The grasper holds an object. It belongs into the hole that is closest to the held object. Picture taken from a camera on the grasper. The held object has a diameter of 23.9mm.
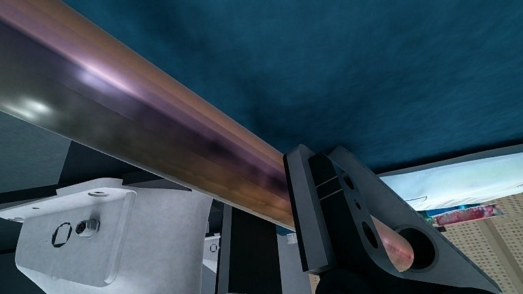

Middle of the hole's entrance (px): [410, 247]
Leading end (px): [394, 252]
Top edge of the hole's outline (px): [406, 227]
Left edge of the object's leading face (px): [376, 251]
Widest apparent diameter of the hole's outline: 50 px
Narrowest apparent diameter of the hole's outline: 38 px
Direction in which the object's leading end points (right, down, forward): [0.70, 0.47, 0.54]
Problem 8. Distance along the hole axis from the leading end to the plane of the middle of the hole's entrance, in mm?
Unclear from nearly end-on: probably 0 to 11 mm. A look from the side would settle it.
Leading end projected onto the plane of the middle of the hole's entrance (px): [396, 251]
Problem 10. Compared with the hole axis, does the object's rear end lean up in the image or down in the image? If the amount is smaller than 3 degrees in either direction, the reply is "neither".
Up
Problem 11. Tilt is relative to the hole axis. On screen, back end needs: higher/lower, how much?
Lower, 14°
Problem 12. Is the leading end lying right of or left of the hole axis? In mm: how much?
Left, 9 mm
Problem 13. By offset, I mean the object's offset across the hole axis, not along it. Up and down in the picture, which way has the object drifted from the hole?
Down
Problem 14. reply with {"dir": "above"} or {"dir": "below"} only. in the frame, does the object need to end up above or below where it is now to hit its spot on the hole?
{"dir": "above"}
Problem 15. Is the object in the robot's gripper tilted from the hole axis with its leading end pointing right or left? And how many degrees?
Right, 5 degrees
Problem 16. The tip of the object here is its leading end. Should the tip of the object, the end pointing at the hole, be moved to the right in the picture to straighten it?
No
